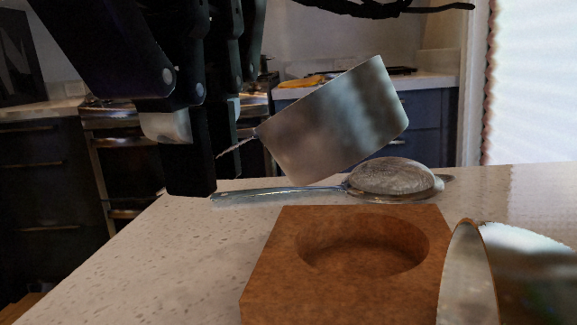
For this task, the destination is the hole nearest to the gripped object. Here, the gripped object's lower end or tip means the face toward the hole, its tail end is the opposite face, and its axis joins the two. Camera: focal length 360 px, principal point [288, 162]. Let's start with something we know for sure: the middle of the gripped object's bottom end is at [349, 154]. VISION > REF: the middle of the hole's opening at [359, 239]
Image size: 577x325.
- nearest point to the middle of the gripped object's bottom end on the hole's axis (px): [355, 152]
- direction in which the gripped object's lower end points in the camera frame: [0.50, 0.86, 0.08]
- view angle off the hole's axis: 62 degrees
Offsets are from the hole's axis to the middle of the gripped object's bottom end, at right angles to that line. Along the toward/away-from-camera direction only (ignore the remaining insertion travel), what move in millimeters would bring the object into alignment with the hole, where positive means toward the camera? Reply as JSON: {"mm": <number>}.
{"mm": -3.0}
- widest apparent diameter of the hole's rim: 136 px
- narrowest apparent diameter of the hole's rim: 66 px
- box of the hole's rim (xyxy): [293, 212, 429, 278]
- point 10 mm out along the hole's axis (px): [358, 218]
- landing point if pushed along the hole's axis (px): [353, 243]
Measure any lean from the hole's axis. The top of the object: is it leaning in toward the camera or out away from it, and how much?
Out away from the camera, 5 degrees
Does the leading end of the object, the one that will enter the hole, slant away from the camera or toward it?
toward
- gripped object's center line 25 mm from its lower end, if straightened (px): [347, 90]
